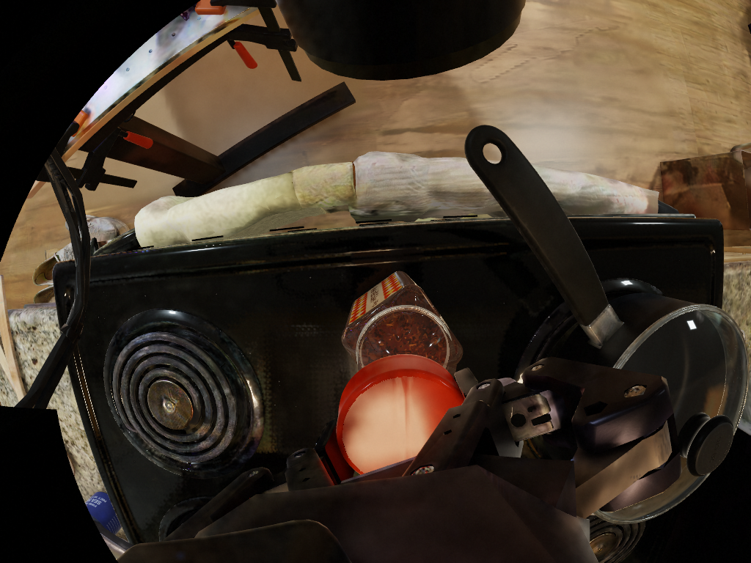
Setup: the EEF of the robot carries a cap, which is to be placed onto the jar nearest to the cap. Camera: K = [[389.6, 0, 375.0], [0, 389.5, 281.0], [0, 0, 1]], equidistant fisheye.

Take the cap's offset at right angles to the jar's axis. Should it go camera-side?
Yes.

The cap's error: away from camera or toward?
Away from the camera.

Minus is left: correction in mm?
8 mm

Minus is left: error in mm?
-8 mm

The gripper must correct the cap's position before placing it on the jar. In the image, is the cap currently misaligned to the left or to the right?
To the left
